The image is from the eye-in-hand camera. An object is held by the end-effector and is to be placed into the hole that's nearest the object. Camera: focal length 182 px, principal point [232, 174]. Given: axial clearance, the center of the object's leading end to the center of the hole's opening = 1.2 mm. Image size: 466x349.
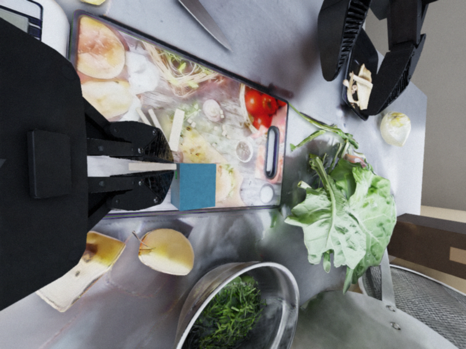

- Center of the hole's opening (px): [176, 175]
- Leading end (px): [176, 166]
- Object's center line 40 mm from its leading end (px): [135, 166]
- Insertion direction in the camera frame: [0.83, -0.02, 0.55]
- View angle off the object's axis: 77 degrees
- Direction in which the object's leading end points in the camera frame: [0.87, -0.02, 0.50]
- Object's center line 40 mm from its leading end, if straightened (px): [135, 166]
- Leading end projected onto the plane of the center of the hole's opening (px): [177, 166]
